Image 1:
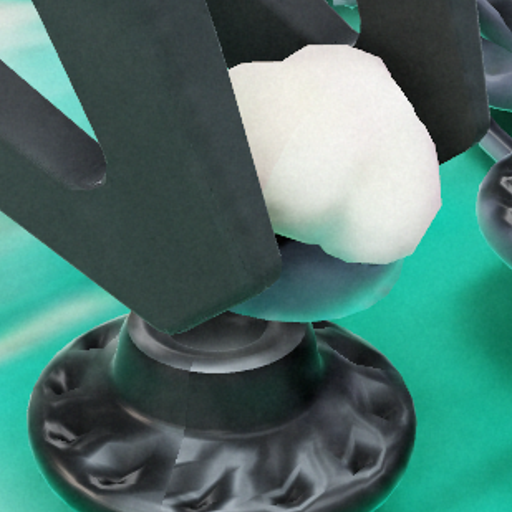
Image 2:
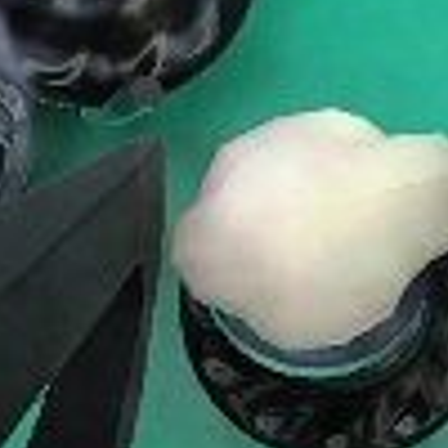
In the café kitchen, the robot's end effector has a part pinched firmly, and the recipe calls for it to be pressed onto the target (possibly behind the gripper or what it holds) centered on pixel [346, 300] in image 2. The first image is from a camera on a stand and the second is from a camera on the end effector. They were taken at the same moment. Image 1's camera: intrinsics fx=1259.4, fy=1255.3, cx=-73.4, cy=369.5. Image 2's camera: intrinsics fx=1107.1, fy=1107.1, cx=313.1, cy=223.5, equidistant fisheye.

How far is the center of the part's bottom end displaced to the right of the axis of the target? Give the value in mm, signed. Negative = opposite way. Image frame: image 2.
-3.9

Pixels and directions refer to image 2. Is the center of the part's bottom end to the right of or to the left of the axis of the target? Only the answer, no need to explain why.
Left

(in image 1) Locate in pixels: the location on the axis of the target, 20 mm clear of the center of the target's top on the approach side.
(216, 138)

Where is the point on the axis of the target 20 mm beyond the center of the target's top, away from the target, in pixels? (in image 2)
(360, 292)

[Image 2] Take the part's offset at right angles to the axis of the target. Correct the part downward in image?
Yes

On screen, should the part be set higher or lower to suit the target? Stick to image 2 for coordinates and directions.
lower

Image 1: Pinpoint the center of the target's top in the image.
(215, 316)

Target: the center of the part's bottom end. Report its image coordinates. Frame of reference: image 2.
(315, 263)

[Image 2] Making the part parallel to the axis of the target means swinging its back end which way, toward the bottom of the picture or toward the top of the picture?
Down

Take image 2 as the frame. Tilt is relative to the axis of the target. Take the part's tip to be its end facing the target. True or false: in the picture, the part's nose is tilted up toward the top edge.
False

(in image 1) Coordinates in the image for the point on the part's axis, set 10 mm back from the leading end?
(291, 154)

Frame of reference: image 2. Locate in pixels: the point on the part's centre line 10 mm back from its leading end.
(318, 237)

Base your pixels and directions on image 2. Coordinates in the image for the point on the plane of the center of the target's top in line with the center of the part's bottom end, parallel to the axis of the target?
(312, 268)

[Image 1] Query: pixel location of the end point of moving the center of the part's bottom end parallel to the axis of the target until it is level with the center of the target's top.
(268, 309)

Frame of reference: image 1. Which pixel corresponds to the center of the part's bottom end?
(270, 240)

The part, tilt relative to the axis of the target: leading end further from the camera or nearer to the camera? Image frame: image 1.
Further
